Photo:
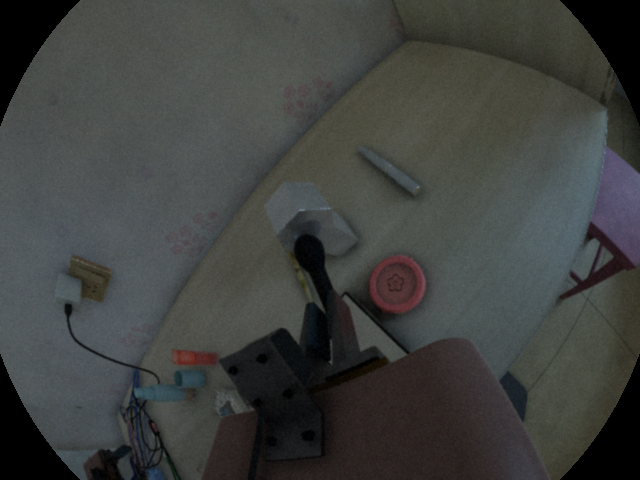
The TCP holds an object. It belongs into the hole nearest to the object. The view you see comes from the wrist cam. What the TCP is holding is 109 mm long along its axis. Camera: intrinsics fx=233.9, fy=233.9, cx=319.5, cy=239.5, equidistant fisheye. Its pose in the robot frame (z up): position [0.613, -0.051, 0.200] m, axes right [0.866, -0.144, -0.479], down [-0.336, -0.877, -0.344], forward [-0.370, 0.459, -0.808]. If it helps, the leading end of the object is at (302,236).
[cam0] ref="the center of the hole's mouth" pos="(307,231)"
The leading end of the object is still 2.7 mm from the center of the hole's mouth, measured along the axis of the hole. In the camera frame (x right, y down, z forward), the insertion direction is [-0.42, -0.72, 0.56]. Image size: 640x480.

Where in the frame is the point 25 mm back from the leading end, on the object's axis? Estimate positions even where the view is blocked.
(312,258)
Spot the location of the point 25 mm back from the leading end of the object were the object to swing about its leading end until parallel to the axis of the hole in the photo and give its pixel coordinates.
(314,257)
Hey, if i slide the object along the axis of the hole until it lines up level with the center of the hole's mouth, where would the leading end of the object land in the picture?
(301,234)
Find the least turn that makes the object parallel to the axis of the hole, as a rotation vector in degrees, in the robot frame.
[-1, 0, 5]
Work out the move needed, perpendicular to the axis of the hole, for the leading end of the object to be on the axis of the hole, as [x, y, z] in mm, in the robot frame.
[5.5, 1.9, -2.1]
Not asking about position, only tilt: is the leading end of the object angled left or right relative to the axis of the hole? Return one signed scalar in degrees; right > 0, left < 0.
5.0
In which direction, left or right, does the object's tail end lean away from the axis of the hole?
Left
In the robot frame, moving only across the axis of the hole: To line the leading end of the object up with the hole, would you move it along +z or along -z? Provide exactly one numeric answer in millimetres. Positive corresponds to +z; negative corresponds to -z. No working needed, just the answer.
-2
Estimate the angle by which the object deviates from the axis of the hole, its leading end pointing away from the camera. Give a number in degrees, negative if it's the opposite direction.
-2.3
